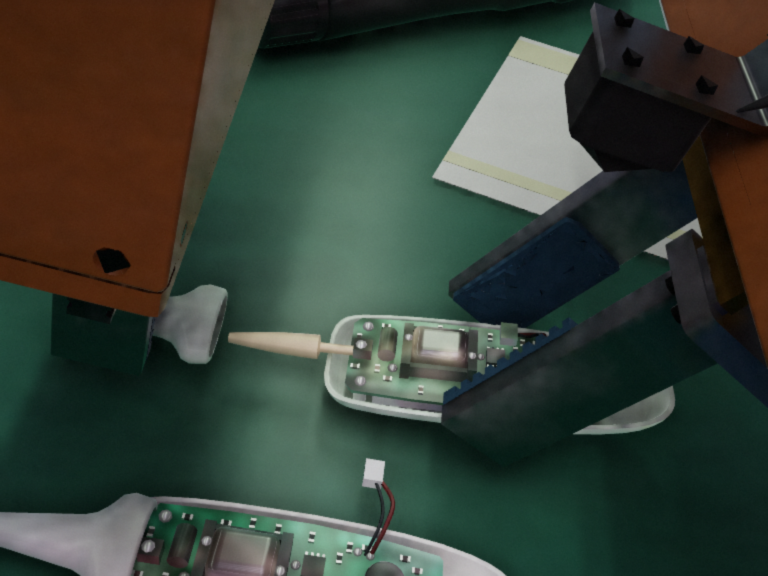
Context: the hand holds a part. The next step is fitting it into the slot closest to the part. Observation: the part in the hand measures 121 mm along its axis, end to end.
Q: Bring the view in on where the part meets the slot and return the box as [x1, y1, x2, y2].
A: [160, 250, 320, 410]
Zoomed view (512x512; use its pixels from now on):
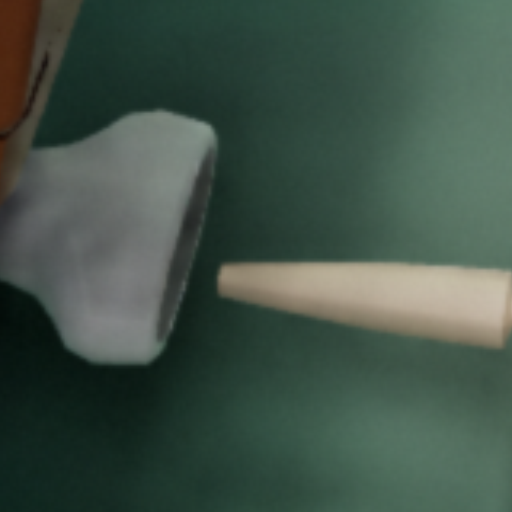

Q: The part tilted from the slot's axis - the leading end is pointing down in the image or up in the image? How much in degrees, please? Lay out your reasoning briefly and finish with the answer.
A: Leading end at [221, 279]
20 mm back along its center line: [455, 304]
If it were straight, that would be at [454, 317]
The difference has a component of 13.0 px up in the image
At about 11.82 px/mm, that's 13.0 / 11.82 = 1.1 mm
Its rear end leans asin(1.1 / 20) = 3° that way, so its leading end points down in the image
Answer: Down, 3°

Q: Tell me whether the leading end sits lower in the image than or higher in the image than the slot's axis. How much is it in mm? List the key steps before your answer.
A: Leading end at [221, 279], slot at [184, 242]
Gap along the axis ≈ 4.4 mm
Pushed straight in, it lands at [170, 271]
Its miss has a component of 31.3 px down in the image
Scale that way ≈ 11.68 px/mm
Offset = 31.3 / 11.68 = 2.7 mm
Answer: Lower, 2.7 mm

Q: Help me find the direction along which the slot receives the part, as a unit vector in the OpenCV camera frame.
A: [-0.99, -0.16, -0.03]

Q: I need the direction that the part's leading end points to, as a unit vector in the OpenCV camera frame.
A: [-0.99, -0.10, 0.03]

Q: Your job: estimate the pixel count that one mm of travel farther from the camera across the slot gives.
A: 1.6
